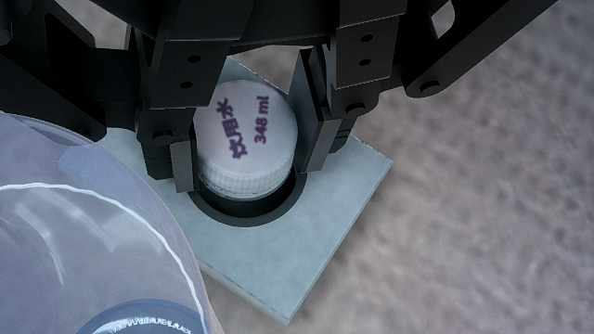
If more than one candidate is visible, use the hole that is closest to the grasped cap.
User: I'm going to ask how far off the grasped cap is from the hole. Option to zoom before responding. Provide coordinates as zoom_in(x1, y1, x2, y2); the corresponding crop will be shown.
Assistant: zoom_in(140, 90, 360, 310)
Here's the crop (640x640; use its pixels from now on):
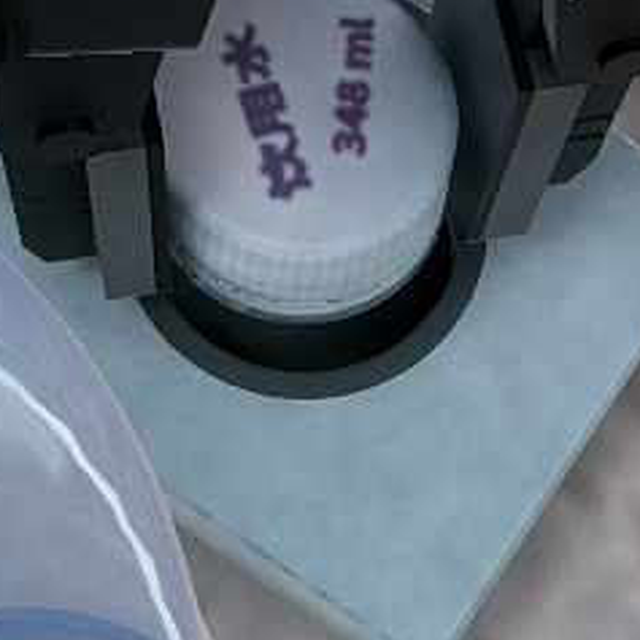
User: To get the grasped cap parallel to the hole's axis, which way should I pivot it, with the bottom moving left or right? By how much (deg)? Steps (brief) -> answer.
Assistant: Bottom at (298, 181)
10 mm back along its center line: (304, 145)
If it were straight, that would be at (299, 147)
The difference has a component of 5.2 px right
At about 10.03 px/mm, that's 5.2 / 10.03 = 0.5 mm
Its back end leans asin(0.5 / 10) = 3° that way, so its bottom points left
Answer: right, 3 deg
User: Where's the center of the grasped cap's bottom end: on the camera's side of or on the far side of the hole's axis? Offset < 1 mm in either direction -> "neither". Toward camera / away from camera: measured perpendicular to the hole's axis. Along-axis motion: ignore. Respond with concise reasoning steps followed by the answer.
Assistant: Bottom at (298, 181), hole at (304, 220)
Gap along the axis ≈ 3.9 mm
Pushed straight in, it lands at (297, 194)
Its miss has a component of 25.7 px away from the camera
Scale that way ≈ 8.88 px/mm
Offset = 25.7 / 8.88 = 2.9 mm
Answer: far side
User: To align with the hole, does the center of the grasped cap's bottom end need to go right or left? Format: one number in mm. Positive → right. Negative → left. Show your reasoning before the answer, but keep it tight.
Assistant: Bottom at (298, 181), hole at (304, 220)
Gap along the axis ≈ 3.9 mm
Pushed straight in, it lands at (297, 194)
Its miss has a component of 8.3 px left
Scale that way ≈ 9.42 px/mm
Offset = 8.3 / 9.42 = 0.9 mm
Answer: 0.9
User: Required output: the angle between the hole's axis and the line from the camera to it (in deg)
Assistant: 19 deg
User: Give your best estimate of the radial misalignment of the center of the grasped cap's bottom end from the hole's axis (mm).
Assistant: 3.0 mm
